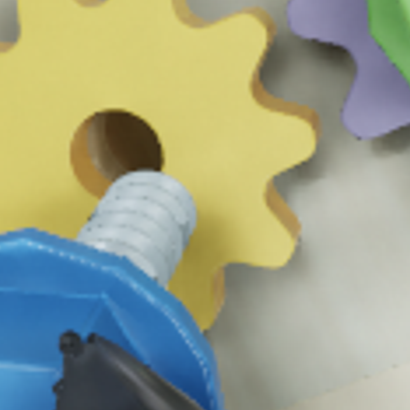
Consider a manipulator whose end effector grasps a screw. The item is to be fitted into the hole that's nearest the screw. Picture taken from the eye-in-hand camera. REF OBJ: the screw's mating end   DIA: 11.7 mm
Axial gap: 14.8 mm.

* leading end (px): (157, 209)
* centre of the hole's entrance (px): (115, 157)
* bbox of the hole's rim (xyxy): [69, 110, 162, 203]
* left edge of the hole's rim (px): (69, 154)
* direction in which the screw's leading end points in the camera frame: [0.26, -0.34, 0.90]
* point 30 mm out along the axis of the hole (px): (50, 215)
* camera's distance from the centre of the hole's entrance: 16.7 cm
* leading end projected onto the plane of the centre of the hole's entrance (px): (181, 180)
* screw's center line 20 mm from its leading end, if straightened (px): (117, 257)
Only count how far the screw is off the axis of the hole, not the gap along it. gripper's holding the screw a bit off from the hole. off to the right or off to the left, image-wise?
to the right
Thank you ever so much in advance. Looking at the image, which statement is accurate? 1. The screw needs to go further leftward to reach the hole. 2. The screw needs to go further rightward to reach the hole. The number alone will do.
1
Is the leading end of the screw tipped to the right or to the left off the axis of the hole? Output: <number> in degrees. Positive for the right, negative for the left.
0
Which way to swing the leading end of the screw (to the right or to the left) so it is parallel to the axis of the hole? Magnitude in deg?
0°
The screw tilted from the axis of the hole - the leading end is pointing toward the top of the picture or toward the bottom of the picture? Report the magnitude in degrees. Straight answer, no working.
8° up
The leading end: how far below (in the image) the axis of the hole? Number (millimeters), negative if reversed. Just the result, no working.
3
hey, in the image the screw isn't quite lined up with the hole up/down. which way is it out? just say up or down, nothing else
down
